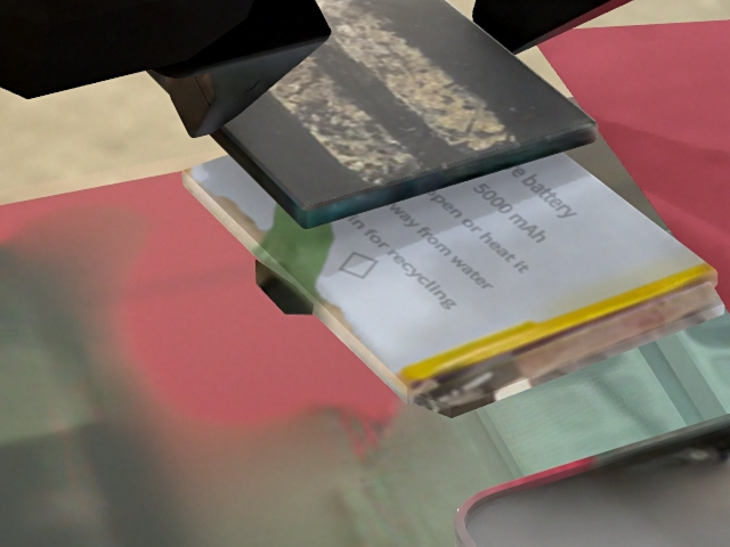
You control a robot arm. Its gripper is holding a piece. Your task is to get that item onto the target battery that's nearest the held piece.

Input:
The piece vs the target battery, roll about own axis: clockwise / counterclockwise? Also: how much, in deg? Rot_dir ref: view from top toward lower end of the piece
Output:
0°
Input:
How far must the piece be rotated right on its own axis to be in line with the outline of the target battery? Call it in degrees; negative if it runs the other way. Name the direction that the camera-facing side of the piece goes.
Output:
0
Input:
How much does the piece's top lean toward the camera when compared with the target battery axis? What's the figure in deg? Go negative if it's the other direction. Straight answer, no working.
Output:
1
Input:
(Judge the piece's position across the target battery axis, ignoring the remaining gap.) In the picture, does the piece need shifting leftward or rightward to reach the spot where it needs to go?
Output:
It needs shifting rightward.
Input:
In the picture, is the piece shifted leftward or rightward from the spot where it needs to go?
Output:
It's shifted leftward.
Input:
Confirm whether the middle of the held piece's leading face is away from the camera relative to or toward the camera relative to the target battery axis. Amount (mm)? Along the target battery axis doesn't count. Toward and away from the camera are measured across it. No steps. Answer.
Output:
away, 34.5 mm
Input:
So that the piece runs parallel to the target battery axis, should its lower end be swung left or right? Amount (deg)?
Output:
right, 4°
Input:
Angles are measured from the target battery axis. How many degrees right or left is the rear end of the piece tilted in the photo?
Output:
4° right.
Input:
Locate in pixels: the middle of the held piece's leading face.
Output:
(347, 90)
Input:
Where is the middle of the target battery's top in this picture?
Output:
(437, 214)
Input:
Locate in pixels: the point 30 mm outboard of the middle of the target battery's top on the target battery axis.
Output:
(429, 64)
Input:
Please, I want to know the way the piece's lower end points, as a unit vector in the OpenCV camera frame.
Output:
[0.00, 0.81, 0.59]
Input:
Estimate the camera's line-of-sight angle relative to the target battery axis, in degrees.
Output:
58°
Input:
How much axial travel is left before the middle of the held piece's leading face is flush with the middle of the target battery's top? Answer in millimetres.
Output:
6.5 mm
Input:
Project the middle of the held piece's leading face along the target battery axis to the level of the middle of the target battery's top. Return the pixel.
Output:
(350, 120)
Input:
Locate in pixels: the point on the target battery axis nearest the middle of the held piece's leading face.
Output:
(435, 183)
